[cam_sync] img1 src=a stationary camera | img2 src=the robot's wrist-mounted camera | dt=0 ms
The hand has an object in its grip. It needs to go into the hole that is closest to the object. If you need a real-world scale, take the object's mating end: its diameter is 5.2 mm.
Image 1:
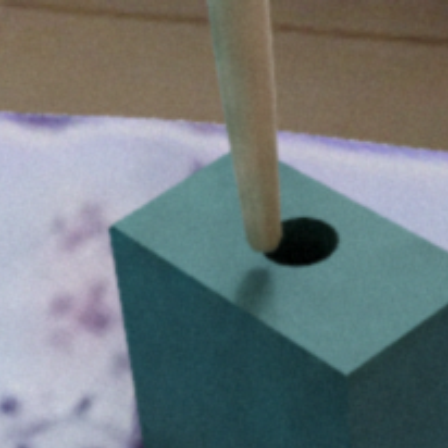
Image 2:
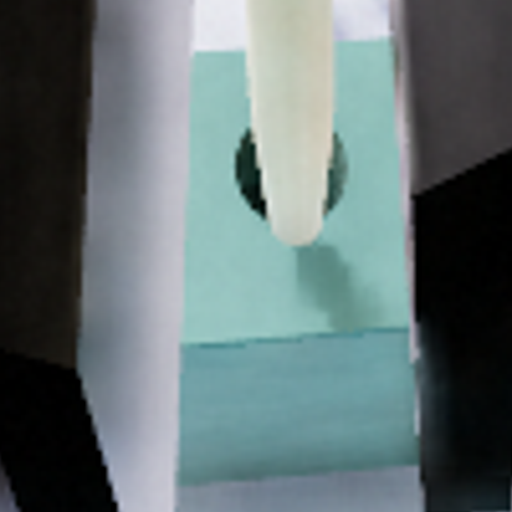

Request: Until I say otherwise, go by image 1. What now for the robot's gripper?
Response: Tilt the object's top 6 degrees toward the camera, pivoting on its bottom. Shift the object 3.6 mm right and 2.7 mm away from the camera. Then guide it straight in.
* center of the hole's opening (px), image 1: [299, 241]
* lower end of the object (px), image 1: [264, 245]
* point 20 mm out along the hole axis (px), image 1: [290, 82]
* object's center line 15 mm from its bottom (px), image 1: [250, 118]
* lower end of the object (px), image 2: [296, 223]
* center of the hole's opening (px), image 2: [291, 167]
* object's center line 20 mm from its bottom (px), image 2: [293, 119]
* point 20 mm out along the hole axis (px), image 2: [319, 73]
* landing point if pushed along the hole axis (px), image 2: [293, 232]
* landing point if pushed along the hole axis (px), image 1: [265, 261]
